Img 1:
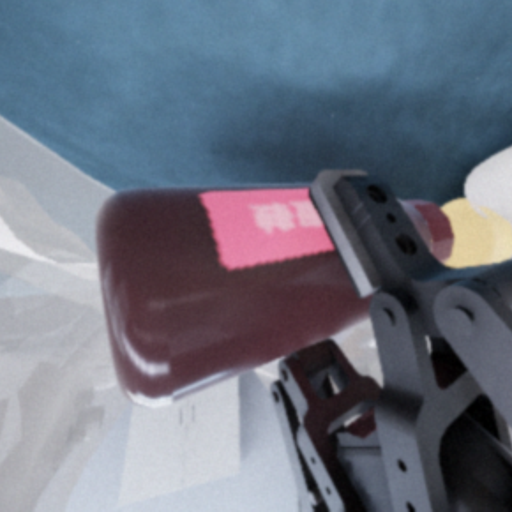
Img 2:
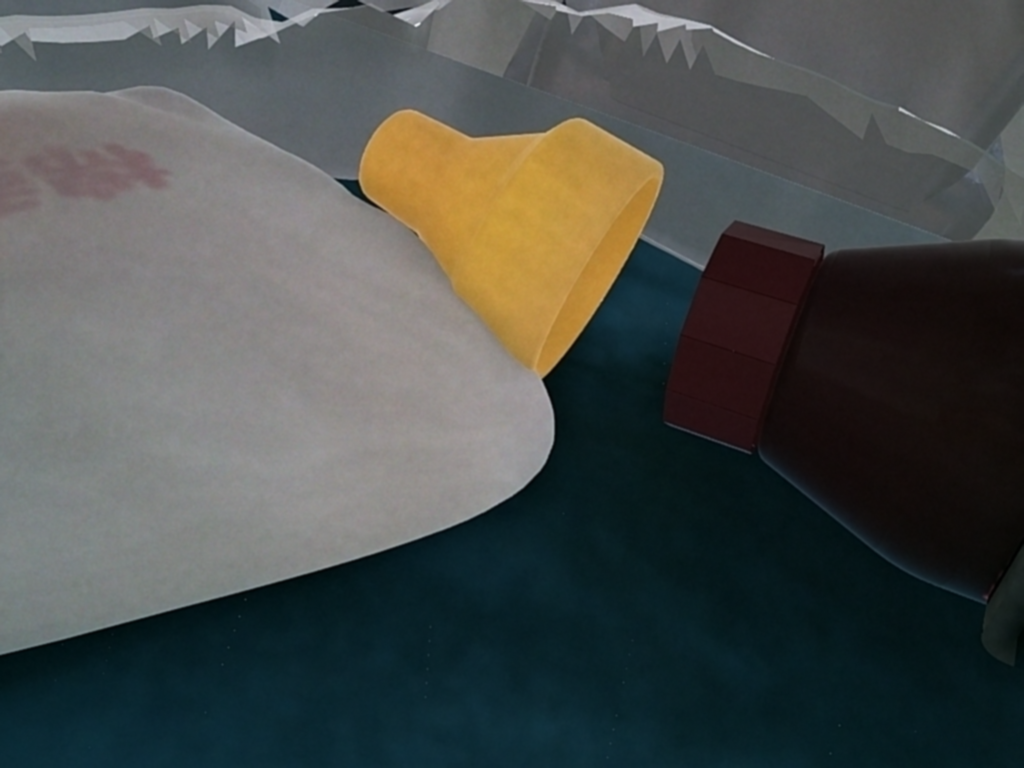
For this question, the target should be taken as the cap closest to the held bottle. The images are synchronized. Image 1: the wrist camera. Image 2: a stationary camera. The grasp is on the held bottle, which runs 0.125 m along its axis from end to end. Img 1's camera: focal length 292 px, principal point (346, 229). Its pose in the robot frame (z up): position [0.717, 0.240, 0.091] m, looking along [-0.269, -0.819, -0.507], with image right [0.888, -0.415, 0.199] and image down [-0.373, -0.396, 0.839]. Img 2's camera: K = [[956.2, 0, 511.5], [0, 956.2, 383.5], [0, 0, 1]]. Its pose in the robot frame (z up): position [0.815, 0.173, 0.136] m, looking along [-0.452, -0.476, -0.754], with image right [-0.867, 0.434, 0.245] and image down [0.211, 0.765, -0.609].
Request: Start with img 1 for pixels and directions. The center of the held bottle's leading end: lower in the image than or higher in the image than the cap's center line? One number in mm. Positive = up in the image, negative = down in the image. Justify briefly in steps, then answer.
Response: Leading end at (421, 236), cap at (456, 238)
Gap along the axis ≈ 18.7 mm
Pushed straight in, it lands at (445, 240)
Its miss has a component of 3.7 px down in the image
Scale that way ≈ 1.87 px/mm
Offset = 3.7 / 1.87 = 2.0 mm
Answer: -2.0
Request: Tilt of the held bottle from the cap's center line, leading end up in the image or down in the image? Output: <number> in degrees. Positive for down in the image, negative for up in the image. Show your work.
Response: Leading end at (421, 236)
50 mm back along its center line: (344, 252)
If it were straight, that would be at (338, 221)
The difference has a component of 28.1 px down in the image
At about 2.43 px/mm, that's 28.1 / 2.43 = 11.6 mm
Its tail end leans asin(11.6 / 50) = 13° that way, so its leading end points up in the image
Answer: -13
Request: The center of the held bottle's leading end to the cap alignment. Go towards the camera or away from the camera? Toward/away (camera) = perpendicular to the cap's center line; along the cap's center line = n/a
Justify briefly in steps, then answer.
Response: Img 1: leading end at (421, 236), cap at (456, 238)
Img 2: leading end at (701, 325), cap at (598, 278)
Let g be the gap along the axis, d the offset away from img 1's camera, and s the offset downward in img 1
s ≈ 2.0 mm
In img 1 it looks 16.9 mm out along the axis: 0.59 g + 0.81 d - 0.01 s = 16.9
In img 2 it looks 19.5 mm out along the axis: 0.99 g + 0.14 d - 0.01 s = 19.5
Solving: g = 18.7 mm, d = 7.3 mm
Answer: Towards
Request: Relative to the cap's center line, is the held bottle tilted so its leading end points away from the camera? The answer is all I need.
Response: Yes
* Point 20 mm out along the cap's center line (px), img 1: (431, 233)
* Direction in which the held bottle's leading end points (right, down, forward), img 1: [0.78, -0.12, 0.62]
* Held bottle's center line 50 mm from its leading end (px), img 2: (1005, 421)
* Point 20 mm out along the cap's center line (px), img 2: (700, 340)
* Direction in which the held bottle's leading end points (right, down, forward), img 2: [-0.90, -0.32, 0.31]
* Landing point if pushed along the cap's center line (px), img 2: (609, 270)
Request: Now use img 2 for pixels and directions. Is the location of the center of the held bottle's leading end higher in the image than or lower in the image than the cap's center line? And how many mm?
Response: Higher, 2.2 mm
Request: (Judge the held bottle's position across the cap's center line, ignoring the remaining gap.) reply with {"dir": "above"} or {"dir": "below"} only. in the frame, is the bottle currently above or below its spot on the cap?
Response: {"dir": "above"}
